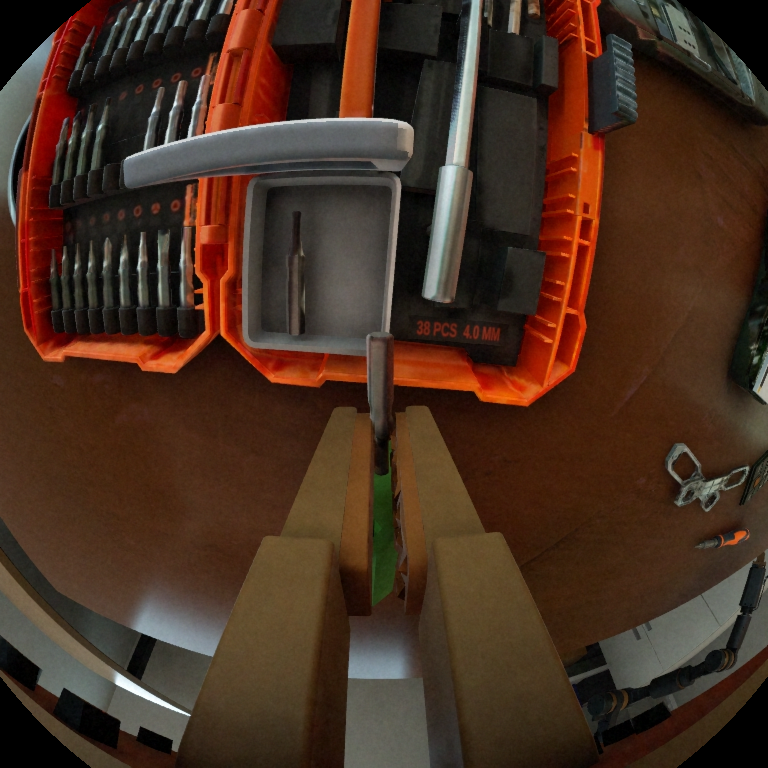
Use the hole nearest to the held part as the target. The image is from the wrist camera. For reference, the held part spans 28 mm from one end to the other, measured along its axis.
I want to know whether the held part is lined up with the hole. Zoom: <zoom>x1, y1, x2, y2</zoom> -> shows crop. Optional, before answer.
<zoom>230, 270, 530, 570</zoom>
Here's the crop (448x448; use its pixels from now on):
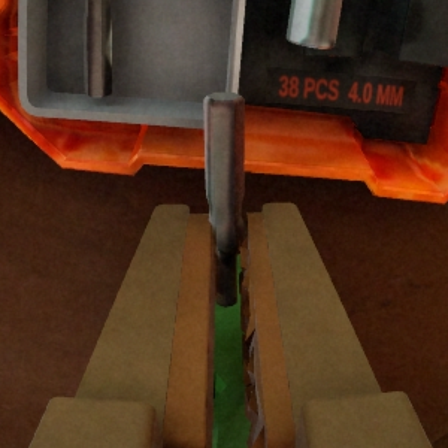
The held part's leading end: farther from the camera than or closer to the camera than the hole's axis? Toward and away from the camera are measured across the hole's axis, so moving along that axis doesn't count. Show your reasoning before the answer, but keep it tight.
Leading end at (226, 302), hole at (205, 385)
Gap along the axis ≈ 12.7 mm
Pushed straight in, it lands at (222, 367)
Its miss has a component of 18.7 px farther from the camera
Scale that way ≈ 4.91 px/mm
Offset = 18.7 / 4.91 = 3.8 mm
So: Farther
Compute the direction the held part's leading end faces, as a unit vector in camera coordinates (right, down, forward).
[0.01, 0.92, 0.39]
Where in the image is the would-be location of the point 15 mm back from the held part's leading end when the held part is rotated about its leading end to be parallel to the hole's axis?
(233, 203)
